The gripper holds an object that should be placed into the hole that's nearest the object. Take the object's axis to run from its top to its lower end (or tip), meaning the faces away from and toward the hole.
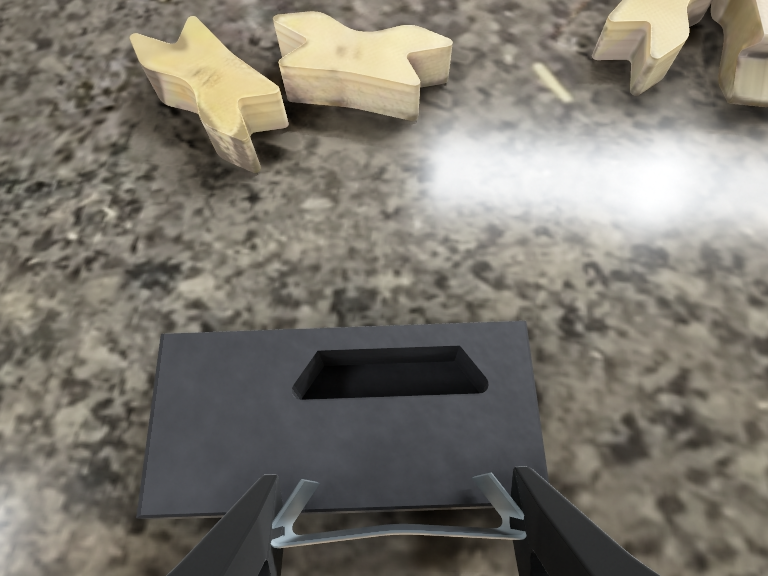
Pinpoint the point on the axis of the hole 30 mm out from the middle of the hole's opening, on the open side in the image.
[388, 332]
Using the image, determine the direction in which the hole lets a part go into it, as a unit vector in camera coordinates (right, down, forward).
[0.02, 0.40, 0.92]
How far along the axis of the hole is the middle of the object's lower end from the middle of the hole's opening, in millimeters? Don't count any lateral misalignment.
Unclear when looking along the axis: probably 0 to 13 mm. A side view would settle it.
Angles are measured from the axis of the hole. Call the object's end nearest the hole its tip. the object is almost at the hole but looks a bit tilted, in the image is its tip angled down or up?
its tip is angled up.
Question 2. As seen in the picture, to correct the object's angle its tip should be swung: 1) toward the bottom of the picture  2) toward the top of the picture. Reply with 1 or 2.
1
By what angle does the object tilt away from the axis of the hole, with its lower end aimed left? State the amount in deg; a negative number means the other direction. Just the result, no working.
0
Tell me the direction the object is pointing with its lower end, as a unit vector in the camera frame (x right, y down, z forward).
[0.01, 0.35, 0.94]
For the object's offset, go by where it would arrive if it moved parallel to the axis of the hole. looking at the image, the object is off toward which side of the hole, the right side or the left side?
the right side
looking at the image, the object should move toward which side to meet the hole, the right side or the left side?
the left side
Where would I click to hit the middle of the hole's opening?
[389, 371]
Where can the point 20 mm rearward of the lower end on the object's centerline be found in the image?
[397, 508]
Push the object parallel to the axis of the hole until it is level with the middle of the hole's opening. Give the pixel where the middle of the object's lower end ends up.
[396, 507]
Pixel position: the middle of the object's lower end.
[396, 506]
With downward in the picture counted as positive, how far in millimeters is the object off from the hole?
+30.6 mm
